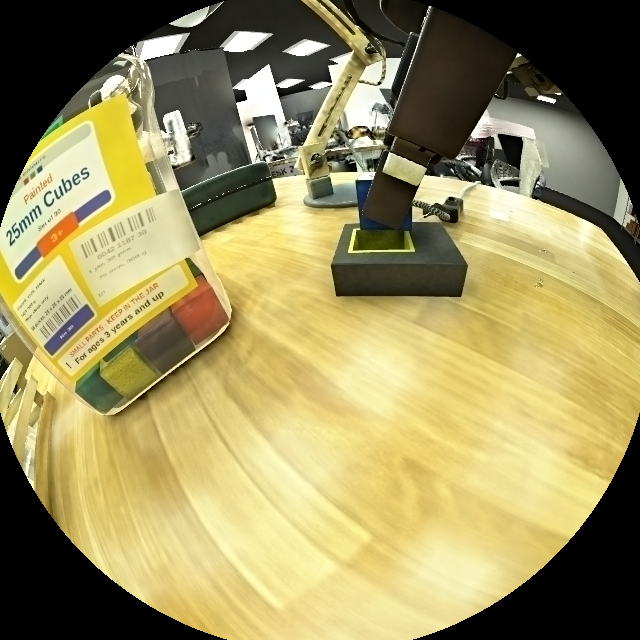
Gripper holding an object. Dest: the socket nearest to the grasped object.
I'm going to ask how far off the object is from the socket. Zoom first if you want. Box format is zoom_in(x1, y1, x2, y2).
zoom_in(310, 160, 440, 290)
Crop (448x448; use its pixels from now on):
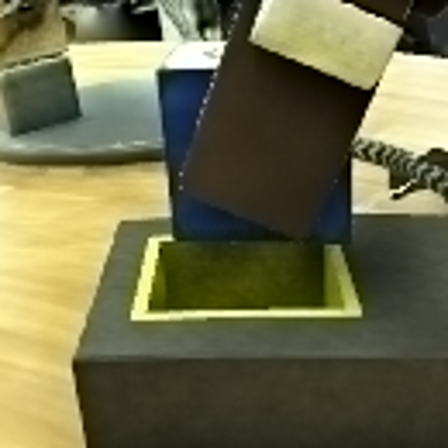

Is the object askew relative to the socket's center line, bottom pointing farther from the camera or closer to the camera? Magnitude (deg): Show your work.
If it were straight, the object would be seen about 71° from end-on
It's seen about 70° from end-on
Its upper end leans 71 - 70 = 1° closer to the camera, so its bottom points farther from the camera
Final answer: Farther, 1 deg

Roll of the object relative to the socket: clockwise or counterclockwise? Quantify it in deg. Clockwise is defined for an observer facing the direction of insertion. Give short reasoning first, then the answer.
Across its bottom, its midline runs from (182, 211) to (345, 214)
Matched to the socket, that would run from (182, 213) to (345, 212)
So it's rolled about 4° clockwise
Final answer: Clockwise, 4 deg

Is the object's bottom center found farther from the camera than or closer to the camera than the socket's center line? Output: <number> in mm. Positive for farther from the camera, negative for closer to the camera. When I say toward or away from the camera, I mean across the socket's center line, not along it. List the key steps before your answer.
Bottom at (264, 212), socket at (244, 269)
Gap along the axis ≈ 8.0 mm
Pushed straight in, it lands at (266, 253)
Its miss has a component of 16.5 px farther from the camera
Scale that way ≈ 2.15 px/mm
Offset = 16.5 / 2.15 = 7.7 mm
Final answer: 7.7

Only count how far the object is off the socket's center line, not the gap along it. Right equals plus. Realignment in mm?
-4.1 mm

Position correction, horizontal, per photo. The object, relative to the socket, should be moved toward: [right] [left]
Left

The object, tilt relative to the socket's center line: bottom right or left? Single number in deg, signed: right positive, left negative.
-1

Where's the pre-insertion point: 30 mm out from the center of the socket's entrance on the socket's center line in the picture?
(231, 102)

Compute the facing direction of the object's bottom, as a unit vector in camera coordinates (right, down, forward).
[0.17, 0.71, 0.68]

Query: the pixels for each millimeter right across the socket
5.7

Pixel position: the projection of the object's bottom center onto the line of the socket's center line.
(241, 227)
